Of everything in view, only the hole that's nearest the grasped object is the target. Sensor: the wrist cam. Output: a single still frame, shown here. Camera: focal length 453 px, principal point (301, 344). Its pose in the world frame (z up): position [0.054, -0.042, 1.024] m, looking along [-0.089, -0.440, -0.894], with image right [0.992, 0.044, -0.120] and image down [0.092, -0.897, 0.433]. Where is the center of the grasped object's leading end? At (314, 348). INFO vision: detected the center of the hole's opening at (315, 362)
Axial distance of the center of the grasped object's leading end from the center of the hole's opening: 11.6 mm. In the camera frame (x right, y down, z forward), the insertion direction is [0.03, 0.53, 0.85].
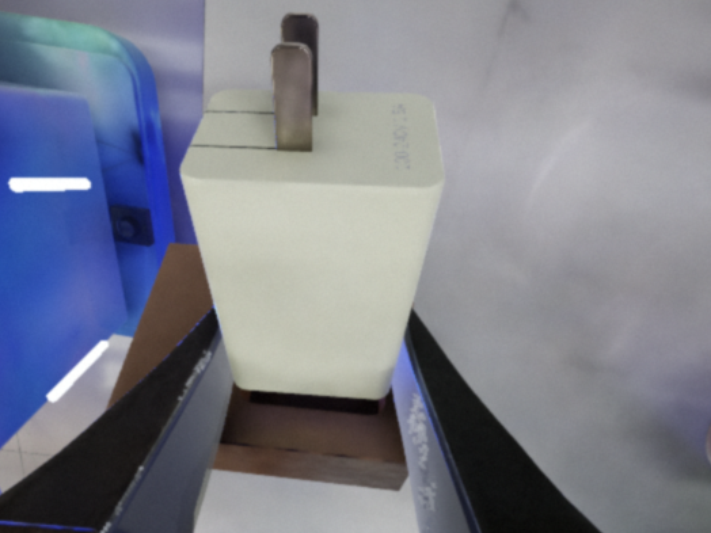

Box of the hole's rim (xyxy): [237, 314, 387, 416]
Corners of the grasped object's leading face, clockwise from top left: (250, 303), (388, 311), (390, 401), (230, 389)
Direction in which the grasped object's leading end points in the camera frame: [0.02, 0.60, 0.80]
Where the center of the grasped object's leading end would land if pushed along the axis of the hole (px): (314, 367)

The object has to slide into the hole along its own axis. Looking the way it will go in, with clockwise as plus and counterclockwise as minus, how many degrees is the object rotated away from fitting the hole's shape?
-1.5°

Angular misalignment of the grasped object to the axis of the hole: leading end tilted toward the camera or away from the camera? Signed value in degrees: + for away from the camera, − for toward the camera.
-4.6

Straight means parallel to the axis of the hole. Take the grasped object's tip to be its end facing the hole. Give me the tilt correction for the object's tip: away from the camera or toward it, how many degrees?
Away from the camera, 4.6°

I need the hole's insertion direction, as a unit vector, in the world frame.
[0.00, -0.85, -0.53]

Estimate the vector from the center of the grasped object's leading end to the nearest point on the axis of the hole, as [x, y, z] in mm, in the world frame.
[0.2, 1.1, -1.8]

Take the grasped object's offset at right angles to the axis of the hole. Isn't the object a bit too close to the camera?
Yes

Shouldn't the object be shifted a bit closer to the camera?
No

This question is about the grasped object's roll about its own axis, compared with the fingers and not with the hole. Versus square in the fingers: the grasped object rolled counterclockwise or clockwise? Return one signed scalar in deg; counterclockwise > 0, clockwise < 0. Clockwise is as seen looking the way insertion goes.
-0.9

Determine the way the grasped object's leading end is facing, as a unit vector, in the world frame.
[0.00, -0.89, -0.46]
